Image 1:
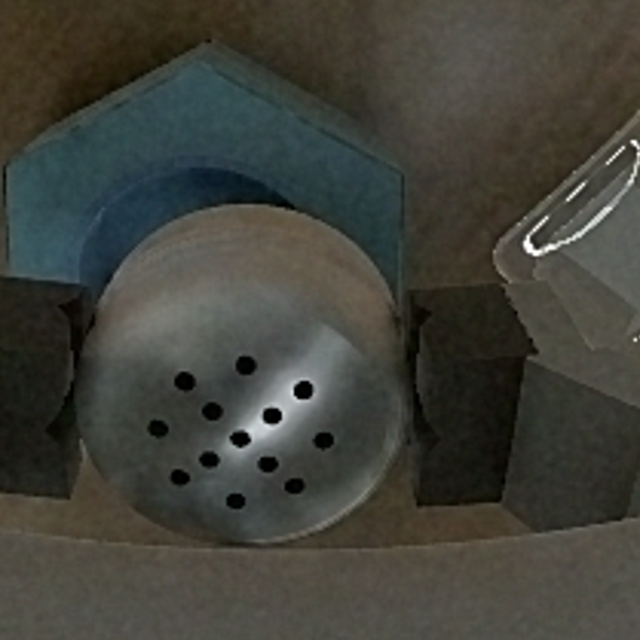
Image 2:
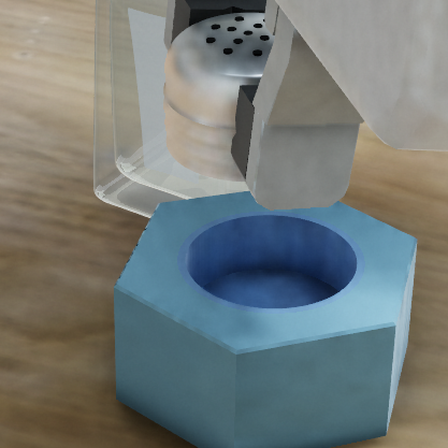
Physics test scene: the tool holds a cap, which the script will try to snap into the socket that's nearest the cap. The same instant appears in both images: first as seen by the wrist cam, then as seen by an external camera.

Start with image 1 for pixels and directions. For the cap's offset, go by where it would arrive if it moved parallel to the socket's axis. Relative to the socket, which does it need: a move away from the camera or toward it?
away
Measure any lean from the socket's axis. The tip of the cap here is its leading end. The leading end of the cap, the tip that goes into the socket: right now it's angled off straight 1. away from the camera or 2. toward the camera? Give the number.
1
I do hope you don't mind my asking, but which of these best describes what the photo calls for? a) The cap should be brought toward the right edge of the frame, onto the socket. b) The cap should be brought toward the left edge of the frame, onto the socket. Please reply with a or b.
b
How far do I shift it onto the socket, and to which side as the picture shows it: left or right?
6.5 mm to the left
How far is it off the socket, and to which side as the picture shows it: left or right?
6.5 mm to the right
